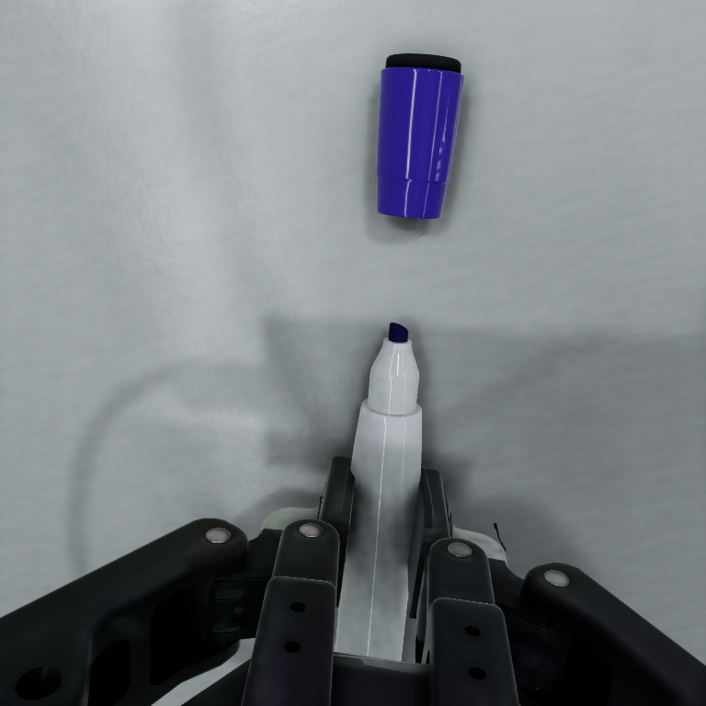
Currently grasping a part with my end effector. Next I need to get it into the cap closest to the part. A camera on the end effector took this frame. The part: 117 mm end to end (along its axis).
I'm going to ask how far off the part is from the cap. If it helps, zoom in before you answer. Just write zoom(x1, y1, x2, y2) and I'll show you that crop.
zoom(280, 190, 600, 510)
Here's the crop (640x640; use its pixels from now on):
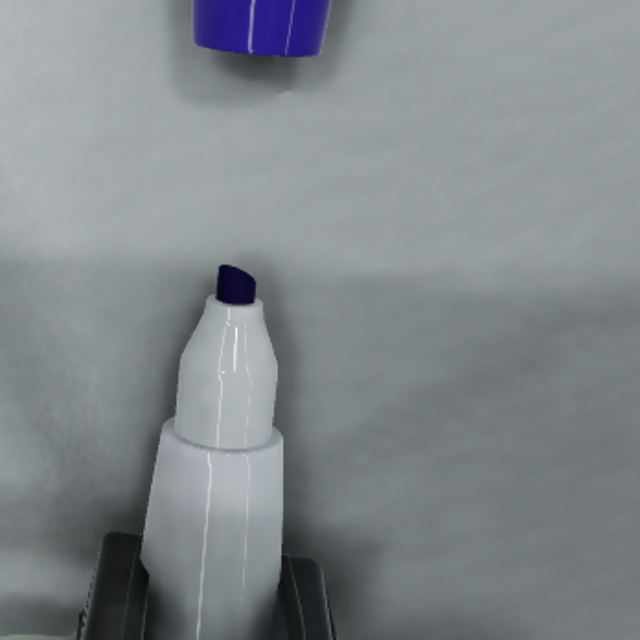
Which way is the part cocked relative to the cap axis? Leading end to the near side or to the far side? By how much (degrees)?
Far side, 1°
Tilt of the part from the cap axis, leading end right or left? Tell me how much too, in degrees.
0°
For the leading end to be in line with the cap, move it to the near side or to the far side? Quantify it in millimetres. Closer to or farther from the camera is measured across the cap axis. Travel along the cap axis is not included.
Hard to tell from this view: somewhere between 5.0 mm to the near side and 5.0 mm to the far side. A closer look or another angle would help.
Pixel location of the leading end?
(233, 263)
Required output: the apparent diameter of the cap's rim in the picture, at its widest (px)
110 px
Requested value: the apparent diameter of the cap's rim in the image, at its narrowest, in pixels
10 px
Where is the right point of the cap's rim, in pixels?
(311, 53)
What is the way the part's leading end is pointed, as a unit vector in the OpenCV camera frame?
[0.07, -0.96, -0.27]
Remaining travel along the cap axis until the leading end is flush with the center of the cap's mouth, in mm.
25.6 mm
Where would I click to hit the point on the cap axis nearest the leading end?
(234, 267)
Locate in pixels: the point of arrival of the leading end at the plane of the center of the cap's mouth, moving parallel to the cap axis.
(255, 47)
